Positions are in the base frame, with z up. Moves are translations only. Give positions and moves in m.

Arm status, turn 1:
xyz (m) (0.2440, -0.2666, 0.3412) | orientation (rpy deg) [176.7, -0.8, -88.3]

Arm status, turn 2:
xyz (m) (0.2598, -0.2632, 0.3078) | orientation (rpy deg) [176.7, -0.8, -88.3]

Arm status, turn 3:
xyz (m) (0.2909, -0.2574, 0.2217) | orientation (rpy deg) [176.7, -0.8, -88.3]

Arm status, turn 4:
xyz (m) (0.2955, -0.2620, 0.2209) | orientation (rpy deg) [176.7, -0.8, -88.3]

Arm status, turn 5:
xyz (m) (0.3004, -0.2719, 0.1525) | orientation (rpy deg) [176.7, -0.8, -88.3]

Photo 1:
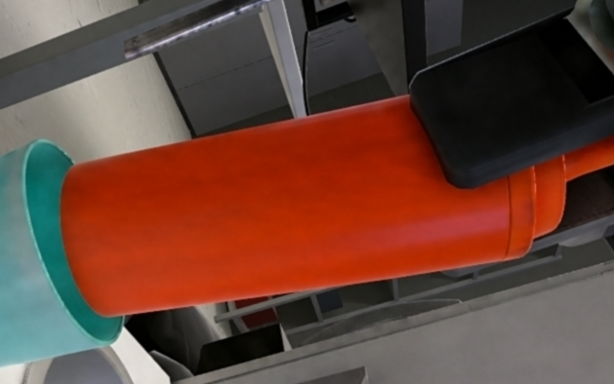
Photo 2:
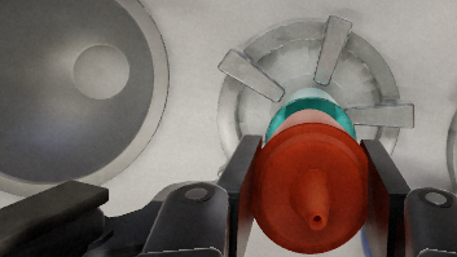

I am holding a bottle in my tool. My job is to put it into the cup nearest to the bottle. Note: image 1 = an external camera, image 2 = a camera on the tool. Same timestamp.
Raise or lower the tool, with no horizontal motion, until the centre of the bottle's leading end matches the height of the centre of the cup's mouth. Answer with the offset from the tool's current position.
(0.0000, 0.0000, -0.0034)
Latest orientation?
[176.7, -0.8, -88.3]
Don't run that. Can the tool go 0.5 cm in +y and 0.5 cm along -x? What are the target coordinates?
(0.2954, -0.2669, 0.1525)
